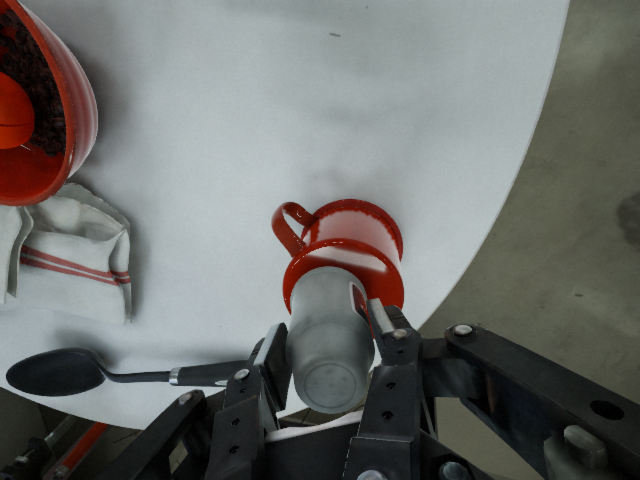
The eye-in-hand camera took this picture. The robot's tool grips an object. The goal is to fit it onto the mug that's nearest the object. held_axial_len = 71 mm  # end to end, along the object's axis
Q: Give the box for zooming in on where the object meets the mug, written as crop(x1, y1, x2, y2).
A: crop(200, 150, 510, 460)
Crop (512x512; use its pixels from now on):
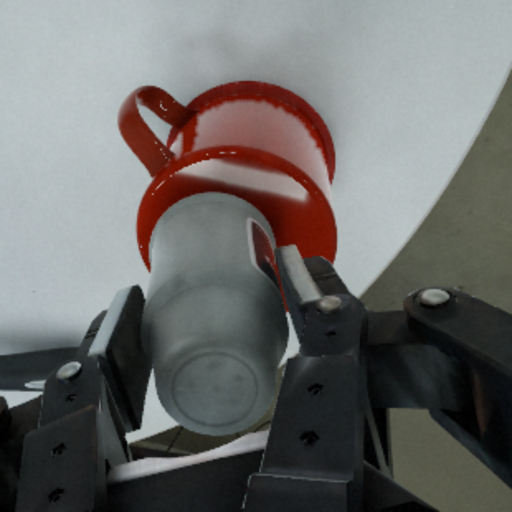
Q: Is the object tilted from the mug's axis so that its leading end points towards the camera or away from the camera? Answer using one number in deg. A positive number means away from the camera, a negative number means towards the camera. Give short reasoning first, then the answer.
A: If it were straight, the object would be seen about 35° from end-on
It's seen about 26° from end-on
Its rear end leans 35 - 26 = 9° towards the camera, so its leading end points away from the camera
Answer: 9
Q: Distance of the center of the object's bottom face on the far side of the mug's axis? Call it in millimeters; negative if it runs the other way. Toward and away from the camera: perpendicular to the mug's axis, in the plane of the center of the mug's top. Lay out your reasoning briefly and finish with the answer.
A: Leading end at (212, 249), mug at (231, 244)
Gap along the axis ≈ 11.0 mm
Pushed straight on, it lands at (216, 233)
Its miss has a component of 7.6 px towards the camera
Scale that way ≈ 2.19 px/mm
Offset = 7.6 / 2.19 = 3.5 mm
Answer: -3.5
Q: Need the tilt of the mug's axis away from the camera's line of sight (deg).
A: 34 deg
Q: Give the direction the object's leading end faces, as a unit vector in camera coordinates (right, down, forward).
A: [0.03, -0.24, 0.97]
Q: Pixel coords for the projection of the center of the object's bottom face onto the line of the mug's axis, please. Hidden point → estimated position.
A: (228, 261)
